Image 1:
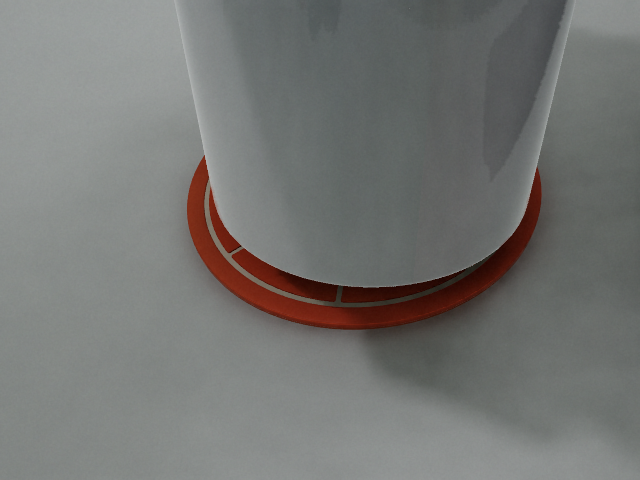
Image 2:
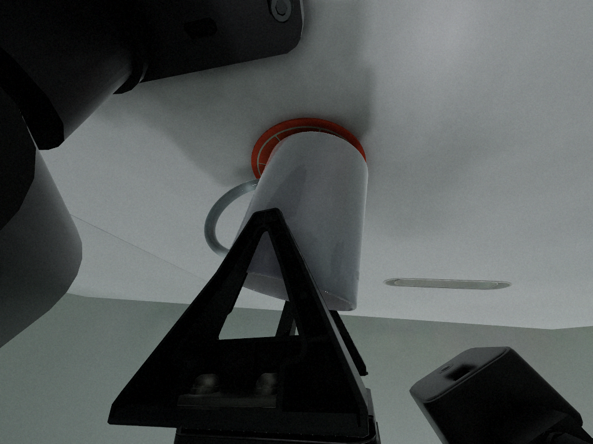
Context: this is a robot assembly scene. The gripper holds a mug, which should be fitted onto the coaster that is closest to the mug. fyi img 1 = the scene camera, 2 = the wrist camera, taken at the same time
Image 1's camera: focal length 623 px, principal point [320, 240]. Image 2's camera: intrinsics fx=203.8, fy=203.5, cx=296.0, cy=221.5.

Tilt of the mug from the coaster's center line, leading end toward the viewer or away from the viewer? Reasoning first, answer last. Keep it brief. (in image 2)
Leading end at [317, 172]
50 mm back along its center line: [303, 225]
If it were straight, that would be at [314, 225]
The difference has a component of 1.8 px away from the viewer
At about 0.72 px/mm, that's 1.8 / 0.72 = 2.5 mm
Its tail end leans asin(2.5 / 50) = 3° that way, so its leading end points toward the viewer
So: Toward
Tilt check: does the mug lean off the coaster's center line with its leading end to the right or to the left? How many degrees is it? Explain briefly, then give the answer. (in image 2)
Leading end at [317, 172]
50 mm back along its center line: [303, 225]
If it were straight, that would be at [314, 225]
The difference has a component of 10.8 px to the left
At about 1.44 px/mm, that's 10.8 / 1.44 = 7.5 mm
Its tail end leans asin(7.5 / 50) = 9° that way, so its leading end points to the right
So: Right, 9°
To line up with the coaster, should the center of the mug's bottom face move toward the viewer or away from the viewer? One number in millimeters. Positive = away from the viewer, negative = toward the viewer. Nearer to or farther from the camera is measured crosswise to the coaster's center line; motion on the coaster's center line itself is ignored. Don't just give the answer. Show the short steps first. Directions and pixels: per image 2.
Image 2: leading end at [317, 172], coaster at [307, 172]
Image 1: leading end at [368, 185], coaster at [358, 177]
Let g be the gap along the axis, d the offset away from image 2's camera, and s the offset to the right in image 2
s ≈ 8.3 mm
In image 2 it looks -1.0 mm out along the axis: 0.71 g + 0.7 d - 0.02 s = -1.0
In image 1 it looks 2.3 mm across the axis (right is positive): -0.71 d - 0.7 s = 2.3
Solving: g = 10.1 mm, d = -11.4 mm
So: 11.4
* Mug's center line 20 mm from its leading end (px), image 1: [369, 115]
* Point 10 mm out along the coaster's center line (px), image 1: [356, 150]
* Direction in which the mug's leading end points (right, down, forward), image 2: [0.24, -0.86, 0.45]
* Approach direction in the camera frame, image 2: [0.09, -0.86, 0.51]
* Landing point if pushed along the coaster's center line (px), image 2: [317, 163]
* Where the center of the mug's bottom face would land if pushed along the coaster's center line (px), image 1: [369, 212]
